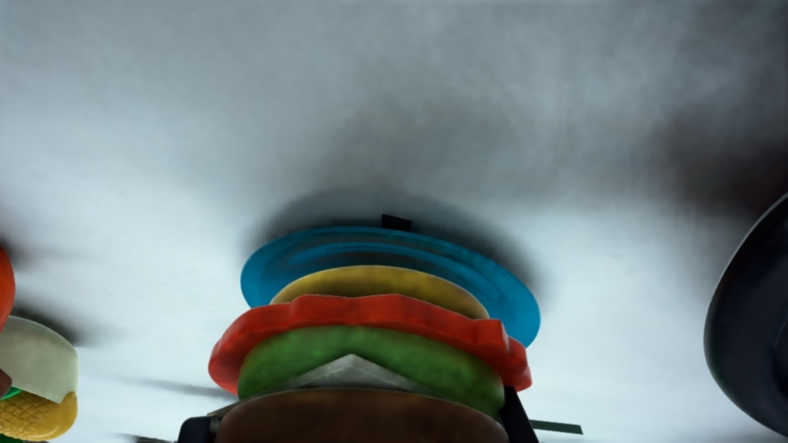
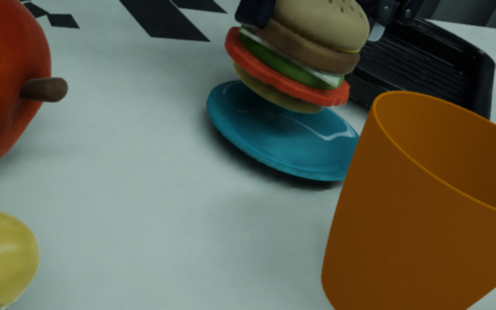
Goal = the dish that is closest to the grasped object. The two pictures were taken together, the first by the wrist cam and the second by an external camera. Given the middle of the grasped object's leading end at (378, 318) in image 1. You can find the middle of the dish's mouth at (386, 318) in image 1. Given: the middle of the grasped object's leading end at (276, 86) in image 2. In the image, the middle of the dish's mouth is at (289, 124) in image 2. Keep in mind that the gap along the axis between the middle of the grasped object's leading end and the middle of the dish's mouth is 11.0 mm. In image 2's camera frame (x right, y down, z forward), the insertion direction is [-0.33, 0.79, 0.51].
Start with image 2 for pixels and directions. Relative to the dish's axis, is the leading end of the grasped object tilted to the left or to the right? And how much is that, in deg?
5 degrees left
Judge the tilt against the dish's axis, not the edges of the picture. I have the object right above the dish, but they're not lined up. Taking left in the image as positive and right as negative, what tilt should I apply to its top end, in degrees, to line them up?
5°
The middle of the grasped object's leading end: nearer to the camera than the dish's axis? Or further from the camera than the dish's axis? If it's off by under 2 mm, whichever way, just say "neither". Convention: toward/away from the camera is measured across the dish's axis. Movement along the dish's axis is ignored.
further
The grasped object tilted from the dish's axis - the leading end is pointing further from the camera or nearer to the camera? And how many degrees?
5 degrees nearer
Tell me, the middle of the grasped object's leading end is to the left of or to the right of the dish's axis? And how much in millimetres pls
16 mm left
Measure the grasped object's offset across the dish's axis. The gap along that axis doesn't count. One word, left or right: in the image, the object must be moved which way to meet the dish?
right
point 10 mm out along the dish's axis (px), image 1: (381, 347)
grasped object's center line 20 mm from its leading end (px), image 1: (374, 390)
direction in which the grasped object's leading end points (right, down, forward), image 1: [0.03, -0.79, 0.61]
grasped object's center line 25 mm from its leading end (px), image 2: (295, 50)
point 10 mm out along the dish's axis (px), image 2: (295, 110)
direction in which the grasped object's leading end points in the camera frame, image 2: [-0.42, 0.79, 0.44]
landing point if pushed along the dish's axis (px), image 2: (269, 102)
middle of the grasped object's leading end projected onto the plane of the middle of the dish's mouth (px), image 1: (384, 284)
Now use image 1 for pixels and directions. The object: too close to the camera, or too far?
Too close
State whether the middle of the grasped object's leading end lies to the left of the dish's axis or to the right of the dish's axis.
left
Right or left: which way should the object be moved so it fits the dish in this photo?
right
